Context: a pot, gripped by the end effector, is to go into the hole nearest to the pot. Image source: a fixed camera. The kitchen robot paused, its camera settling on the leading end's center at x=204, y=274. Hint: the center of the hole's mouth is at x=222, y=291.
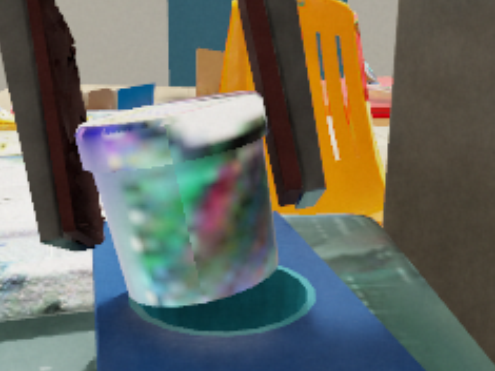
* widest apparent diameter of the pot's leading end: 154 px
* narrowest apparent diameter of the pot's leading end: 51 px
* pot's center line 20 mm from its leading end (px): x=182, y=169
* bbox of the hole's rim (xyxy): [136, 260, 306, 331]
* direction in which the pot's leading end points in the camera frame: [0.17, 0.96, 0.24]
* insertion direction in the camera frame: [-0.02, 0.96, 0.28]
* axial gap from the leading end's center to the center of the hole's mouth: 3.8 mm
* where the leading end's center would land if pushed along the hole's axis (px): x=204, y=292
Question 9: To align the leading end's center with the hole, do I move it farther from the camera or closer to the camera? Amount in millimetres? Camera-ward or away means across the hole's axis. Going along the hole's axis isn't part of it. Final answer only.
0.4 mm farther
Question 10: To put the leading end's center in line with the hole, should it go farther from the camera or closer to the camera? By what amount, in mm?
0.4 mm farther
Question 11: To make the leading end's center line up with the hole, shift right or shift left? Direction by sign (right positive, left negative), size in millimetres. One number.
3.4
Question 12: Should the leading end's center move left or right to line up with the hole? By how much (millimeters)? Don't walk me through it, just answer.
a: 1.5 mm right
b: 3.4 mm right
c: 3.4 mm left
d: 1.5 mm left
b
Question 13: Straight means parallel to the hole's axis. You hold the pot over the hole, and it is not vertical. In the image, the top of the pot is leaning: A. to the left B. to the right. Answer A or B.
A
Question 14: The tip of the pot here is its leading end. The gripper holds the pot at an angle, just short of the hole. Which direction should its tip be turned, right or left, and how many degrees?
Left, 11 degrees
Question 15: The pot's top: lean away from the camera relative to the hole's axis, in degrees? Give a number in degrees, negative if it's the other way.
3
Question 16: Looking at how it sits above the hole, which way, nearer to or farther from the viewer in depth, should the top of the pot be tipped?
Toward the viewer
